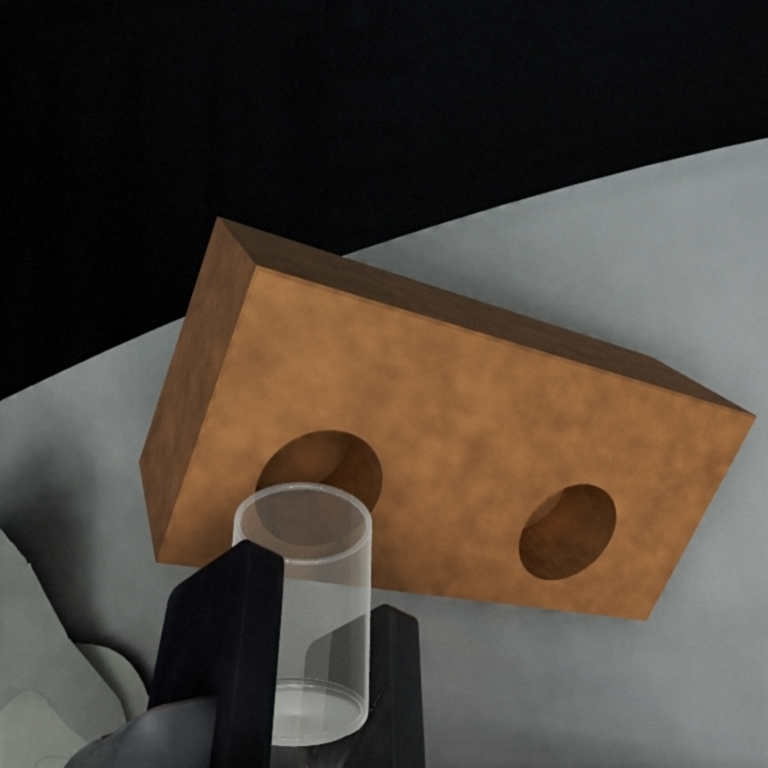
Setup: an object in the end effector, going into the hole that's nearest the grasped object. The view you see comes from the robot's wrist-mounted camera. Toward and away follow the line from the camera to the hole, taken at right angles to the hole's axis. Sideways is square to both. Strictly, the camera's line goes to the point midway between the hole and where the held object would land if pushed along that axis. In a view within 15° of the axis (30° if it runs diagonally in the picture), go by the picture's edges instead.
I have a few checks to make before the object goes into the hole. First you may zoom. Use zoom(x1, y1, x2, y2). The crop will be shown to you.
zoom(30, 358, 440, 768)
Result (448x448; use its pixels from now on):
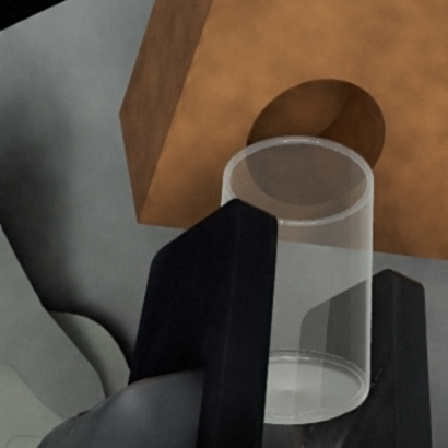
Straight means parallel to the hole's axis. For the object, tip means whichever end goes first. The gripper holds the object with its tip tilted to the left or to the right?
The tip is tilted to the right.
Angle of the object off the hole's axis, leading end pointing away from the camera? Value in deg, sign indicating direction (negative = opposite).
-15
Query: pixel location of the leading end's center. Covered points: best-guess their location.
(298, 181)
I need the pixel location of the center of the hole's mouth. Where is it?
(317, 144)
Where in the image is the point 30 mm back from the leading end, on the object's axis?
(289, 363)
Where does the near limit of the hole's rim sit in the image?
(289, 88)
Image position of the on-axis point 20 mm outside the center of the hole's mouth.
(353, 209)
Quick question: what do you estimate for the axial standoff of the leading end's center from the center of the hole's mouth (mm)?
8.4 mm
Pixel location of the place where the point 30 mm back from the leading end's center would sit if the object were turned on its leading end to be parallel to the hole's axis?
(357, 303)
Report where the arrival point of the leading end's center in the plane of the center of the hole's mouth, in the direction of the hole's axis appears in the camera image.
(286, 154)
